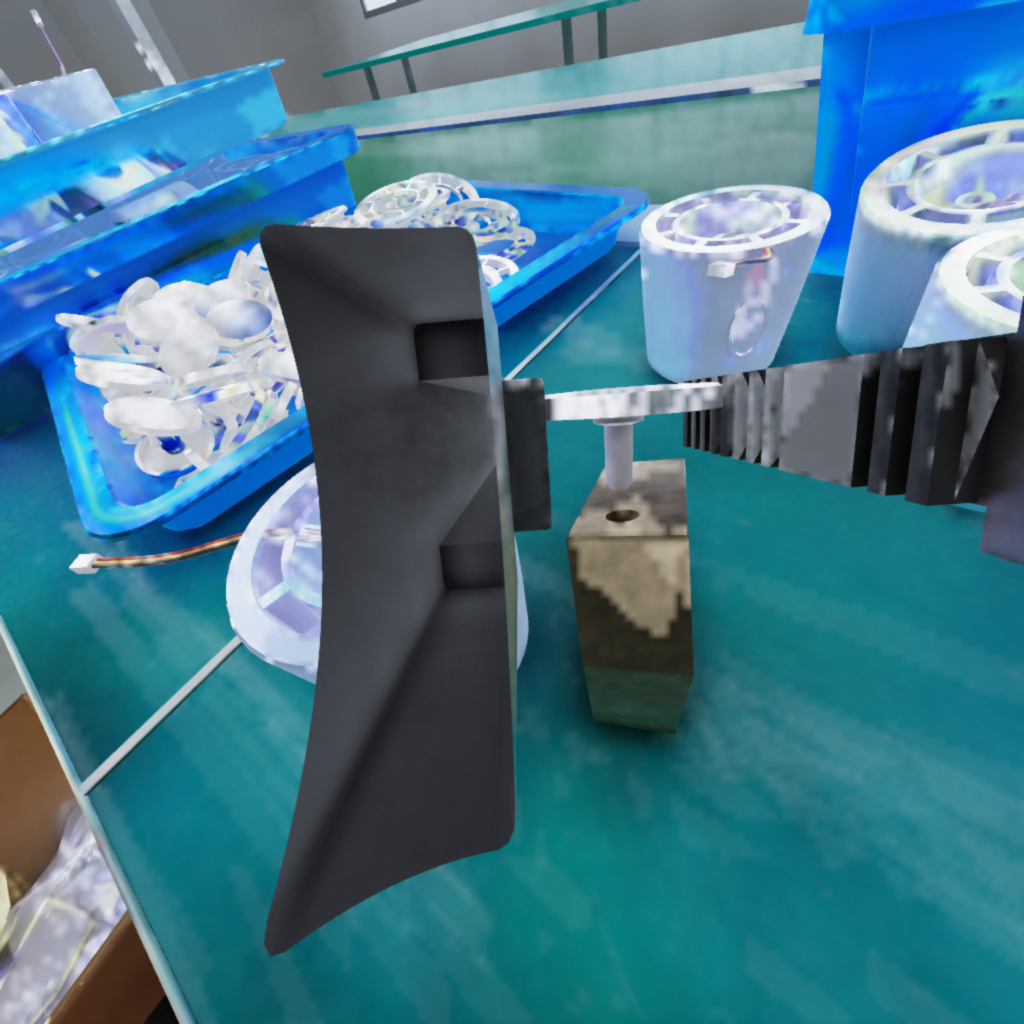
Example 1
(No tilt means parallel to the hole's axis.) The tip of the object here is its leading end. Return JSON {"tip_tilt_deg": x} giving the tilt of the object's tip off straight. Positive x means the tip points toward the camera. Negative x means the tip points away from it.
{"tip_tilt_deg": 6}

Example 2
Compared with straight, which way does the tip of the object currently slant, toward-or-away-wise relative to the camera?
Toward the camera

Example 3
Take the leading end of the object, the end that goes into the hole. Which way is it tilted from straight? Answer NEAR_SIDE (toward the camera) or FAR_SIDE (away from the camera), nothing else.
NEAR_SIDE

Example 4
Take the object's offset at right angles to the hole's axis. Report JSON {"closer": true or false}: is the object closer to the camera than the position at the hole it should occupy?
{"closer": false}

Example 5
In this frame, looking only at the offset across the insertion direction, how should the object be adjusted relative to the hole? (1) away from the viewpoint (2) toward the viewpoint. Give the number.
2

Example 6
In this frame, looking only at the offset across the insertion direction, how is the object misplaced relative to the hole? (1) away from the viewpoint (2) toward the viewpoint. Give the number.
1

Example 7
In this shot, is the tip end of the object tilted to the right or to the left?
It's tilted to the left.

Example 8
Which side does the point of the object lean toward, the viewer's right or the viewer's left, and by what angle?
The viewer's left, 4°
